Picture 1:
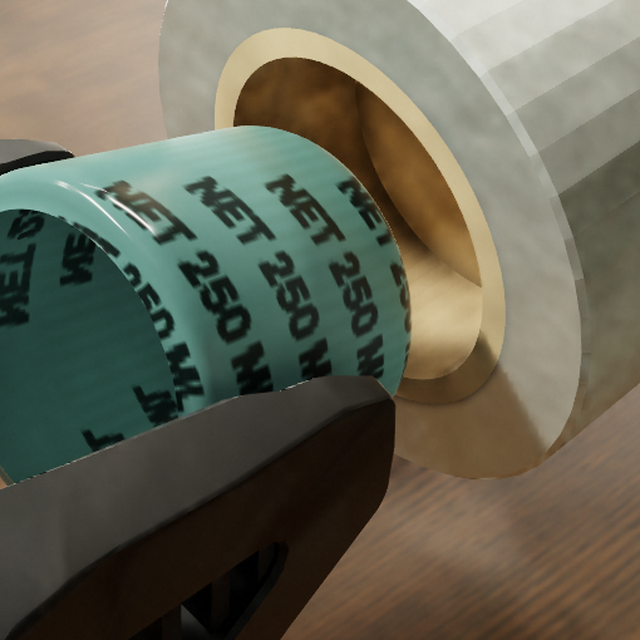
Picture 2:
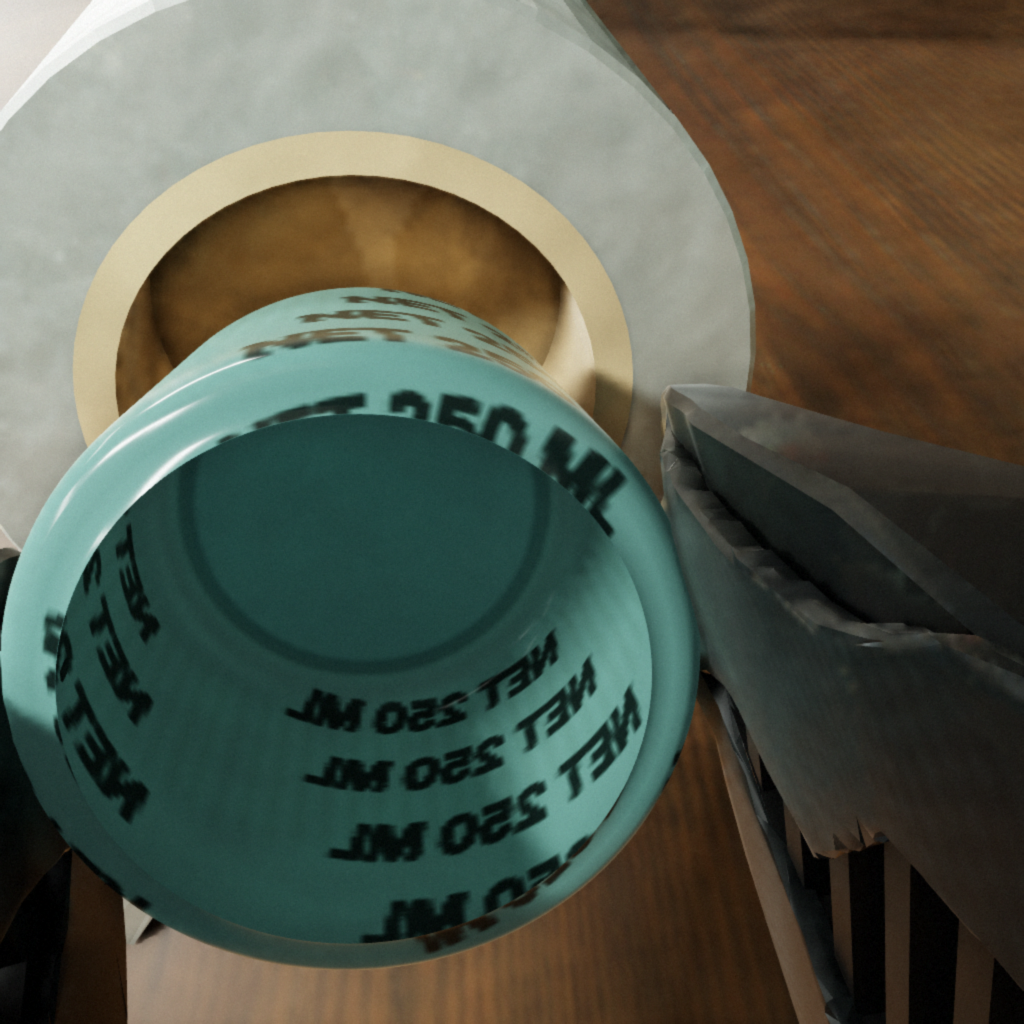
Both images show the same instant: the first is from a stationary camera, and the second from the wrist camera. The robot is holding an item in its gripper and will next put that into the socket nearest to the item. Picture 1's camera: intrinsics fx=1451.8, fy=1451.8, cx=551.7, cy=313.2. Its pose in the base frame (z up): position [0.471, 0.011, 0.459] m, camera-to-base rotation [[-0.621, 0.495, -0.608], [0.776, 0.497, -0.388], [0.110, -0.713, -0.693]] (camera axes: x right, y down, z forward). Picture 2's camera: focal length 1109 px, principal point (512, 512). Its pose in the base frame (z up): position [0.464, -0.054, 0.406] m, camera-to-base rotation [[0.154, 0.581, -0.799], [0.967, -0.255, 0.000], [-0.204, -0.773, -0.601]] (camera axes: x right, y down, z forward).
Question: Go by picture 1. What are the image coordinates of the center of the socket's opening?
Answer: (351, 225)
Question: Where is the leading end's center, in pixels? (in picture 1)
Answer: (294, 283)
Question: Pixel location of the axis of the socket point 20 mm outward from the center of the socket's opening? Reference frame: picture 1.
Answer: (186, 324)
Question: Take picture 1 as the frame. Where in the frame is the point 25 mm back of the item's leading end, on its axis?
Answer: (89, 362)
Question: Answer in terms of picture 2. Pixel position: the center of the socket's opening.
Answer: (362, 407)
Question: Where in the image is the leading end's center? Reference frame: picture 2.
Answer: (367, 508)
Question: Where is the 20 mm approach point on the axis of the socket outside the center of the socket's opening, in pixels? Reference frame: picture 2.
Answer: (366, 582)
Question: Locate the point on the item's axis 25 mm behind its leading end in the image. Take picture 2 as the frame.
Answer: (364, 668)
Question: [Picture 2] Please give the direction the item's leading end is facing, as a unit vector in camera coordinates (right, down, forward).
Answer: [-0.12, -0.32, 0.94]
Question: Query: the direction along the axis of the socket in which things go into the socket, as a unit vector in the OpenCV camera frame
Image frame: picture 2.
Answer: [-0.12, -0.59, 0.80]
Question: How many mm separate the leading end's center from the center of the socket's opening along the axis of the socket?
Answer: 6.5 mm
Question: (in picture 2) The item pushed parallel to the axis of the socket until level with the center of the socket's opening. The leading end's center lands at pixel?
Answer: (366, 457)
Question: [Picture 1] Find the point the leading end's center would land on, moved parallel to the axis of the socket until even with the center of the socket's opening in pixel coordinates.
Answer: (343, 253)
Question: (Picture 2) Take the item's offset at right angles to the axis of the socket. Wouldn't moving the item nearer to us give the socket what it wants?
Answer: Yes
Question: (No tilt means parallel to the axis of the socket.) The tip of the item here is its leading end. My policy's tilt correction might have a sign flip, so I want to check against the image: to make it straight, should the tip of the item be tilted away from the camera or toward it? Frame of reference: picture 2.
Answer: The tip should be tilted toward the camera.
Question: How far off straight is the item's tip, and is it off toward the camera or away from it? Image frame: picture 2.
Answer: 17°, away from the camera
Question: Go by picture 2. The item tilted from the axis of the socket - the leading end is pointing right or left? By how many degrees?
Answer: right, 1 degree
